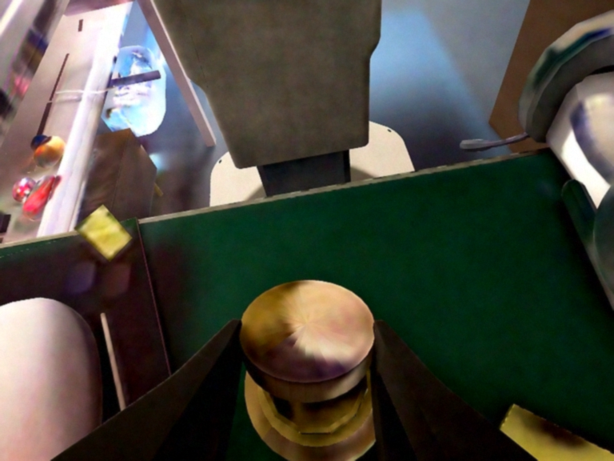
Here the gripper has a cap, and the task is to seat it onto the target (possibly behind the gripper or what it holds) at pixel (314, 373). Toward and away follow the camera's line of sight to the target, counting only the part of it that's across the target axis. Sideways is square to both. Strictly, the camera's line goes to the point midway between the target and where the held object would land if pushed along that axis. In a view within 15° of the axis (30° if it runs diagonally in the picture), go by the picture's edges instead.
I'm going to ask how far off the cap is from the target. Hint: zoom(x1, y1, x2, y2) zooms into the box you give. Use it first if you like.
zoom(130, 171, 420, 461)
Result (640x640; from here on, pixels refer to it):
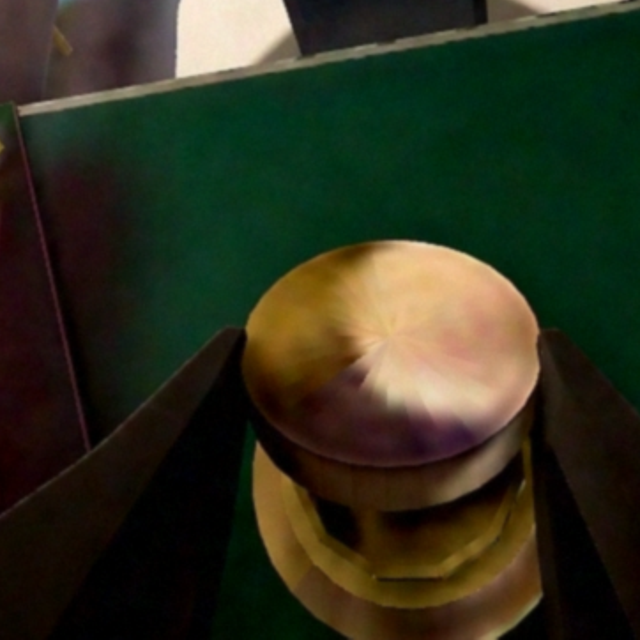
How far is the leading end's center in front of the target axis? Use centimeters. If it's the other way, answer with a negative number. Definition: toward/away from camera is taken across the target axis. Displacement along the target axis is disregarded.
-0.65
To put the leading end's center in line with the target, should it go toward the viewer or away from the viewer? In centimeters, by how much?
0.65 cm toward
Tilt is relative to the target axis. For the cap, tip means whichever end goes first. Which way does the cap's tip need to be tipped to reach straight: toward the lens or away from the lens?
Away from the lens, by 21°.
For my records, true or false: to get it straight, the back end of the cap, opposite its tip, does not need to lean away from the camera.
True
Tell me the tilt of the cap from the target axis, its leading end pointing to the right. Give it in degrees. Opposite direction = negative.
-15
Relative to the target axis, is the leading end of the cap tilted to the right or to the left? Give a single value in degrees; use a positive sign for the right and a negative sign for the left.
-15
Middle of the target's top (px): (406, 447)
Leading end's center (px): (392, 379)
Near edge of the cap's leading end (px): (464, 495)
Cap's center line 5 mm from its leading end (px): (391, 354)
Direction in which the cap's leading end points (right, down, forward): [0.02, 0.85, 0.53]
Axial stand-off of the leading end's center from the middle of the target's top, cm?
Unclear when looking along the axis: about 0.40 to 1.80 cm. A look from the side would settle it.
